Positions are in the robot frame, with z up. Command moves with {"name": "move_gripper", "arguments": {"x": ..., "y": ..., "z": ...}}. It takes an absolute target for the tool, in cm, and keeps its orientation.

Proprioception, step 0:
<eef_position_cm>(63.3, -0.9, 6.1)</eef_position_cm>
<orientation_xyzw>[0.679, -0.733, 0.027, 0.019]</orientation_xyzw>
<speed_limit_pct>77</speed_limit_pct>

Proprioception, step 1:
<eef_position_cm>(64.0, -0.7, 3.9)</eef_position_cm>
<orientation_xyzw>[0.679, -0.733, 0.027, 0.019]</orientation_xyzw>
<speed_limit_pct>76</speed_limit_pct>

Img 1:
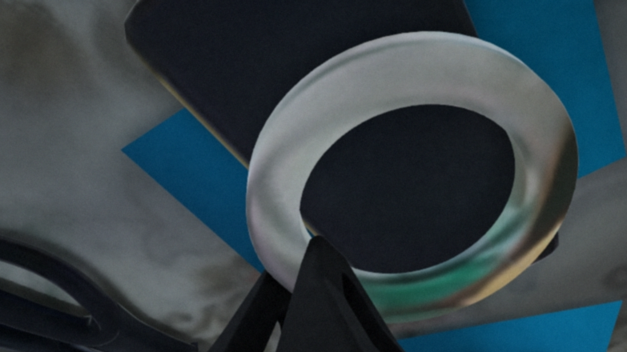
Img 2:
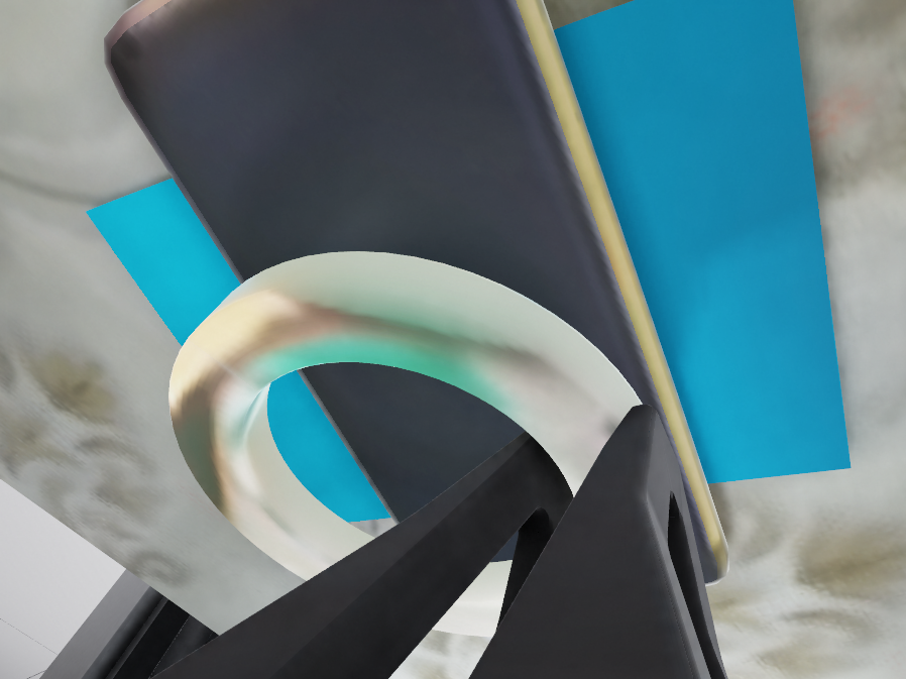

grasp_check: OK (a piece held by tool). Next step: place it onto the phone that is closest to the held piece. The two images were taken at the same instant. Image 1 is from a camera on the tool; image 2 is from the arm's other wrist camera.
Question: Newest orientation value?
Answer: [0.679, -0.733, 0.027, 0.019]
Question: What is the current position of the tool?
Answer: (64.0, -0.7, 3.9)
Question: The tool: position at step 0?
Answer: (63.3, -0.9, 6.1)
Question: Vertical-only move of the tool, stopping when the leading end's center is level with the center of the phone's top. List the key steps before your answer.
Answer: Now at (64.0, -0.7, 3.9)
Move by (0.0, 0.0, -2.4)
x: 64.0 + 0.0 = 64.0
y: -0.7 + 0.0 = -0.7
z: 3.9 - 2.4 = 1.5
Answer: {"name": "move_gripper", "arguments": {"x": 64.0, "y": -0.7, "z": 1.5}}
